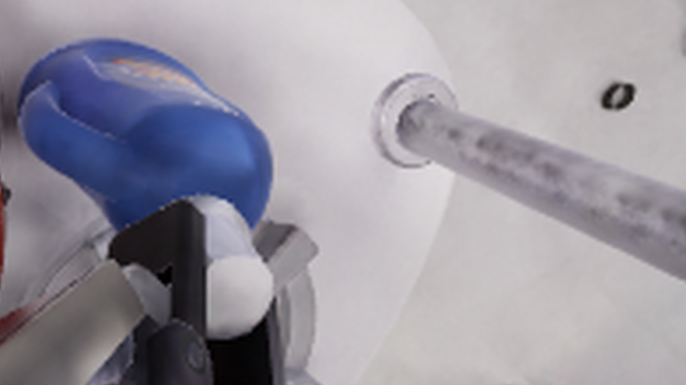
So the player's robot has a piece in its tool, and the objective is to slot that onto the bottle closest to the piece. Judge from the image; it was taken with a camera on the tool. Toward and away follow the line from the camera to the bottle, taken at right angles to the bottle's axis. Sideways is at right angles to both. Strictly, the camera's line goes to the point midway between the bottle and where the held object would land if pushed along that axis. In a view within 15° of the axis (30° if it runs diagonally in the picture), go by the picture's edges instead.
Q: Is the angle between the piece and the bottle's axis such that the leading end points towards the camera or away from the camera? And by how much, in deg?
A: towards, 1°
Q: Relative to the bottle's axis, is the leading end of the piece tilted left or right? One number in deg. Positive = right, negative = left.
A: 1
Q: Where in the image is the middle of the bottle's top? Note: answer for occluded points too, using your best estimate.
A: (210, 202)
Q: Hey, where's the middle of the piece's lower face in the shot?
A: (193, 246)
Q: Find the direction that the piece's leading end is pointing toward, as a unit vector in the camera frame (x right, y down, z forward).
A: [-0.38, -0.25, 0.89]
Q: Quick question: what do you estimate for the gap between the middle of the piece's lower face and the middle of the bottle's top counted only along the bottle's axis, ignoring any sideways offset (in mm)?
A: 14 mm
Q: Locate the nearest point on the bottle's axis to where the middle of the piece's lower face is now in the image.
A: (232, 224)
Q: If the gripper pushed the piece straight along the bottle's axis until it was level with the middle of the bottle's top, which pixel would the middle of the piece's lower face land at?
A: (174, 222)
